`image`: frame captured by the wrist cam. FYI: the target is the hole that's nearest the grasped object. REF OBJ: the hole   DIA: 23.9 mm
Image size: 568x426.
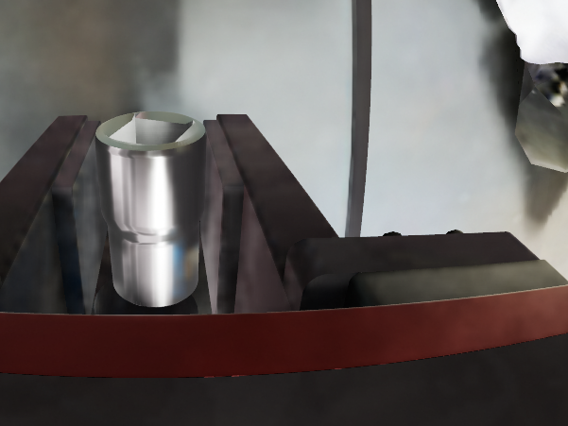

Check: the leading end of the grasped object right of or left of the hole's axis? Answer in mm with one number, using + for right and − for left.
+1.2

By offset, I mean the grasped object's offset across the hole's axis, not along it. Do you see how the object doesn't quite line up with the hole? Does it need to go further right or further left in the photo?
It needs to go further left.

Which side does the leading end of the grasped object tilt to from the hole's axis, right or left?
Right

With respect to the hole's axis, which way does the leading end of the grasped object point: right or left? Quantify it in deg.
Right, 8°

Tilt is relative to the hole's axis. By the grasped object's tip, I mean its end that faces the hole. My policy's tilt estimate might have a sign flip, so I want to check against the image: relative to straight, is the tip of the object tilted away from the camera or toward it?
The tip is tilted toward the camera.

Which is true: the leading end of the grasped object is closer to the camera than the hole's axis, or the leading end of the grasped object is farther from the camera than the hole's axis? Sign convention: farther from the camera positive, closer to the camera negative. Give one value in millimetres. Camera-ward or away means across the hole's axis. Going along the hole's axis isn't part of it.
+5.7

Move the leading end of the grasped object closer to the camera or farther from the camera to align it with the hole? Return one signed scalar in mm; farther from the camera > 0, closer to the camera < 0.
-5.7

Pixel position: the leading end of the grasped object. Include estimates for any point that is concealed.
(155, 281)

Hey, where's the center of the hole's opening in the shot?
(146, 307)

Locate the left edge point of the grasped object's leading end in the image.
(113, 279)

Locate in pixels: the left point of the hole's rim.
(94, 299)

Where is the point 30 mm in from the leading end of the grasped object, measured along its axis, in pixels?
(151, 164)

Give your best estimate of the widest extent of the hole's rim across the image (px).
105 px

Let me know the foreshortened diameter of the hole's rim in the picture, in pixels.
74 px

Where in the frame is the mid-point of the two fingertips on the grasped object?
(152, 177)

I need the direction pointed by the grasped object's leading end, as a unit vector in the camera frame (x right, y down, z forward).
[0.01, 0.87, 0.49]

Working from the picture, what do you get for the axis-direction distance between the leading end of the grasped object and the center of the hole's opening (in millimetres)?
3.2 mm

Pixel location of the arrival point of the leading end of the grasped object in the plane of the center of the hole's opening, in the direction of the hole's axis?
(154, 291)

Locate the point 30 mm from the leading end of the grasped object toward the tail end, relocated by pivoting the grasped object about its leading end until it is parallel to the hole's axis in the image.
(172, 169)
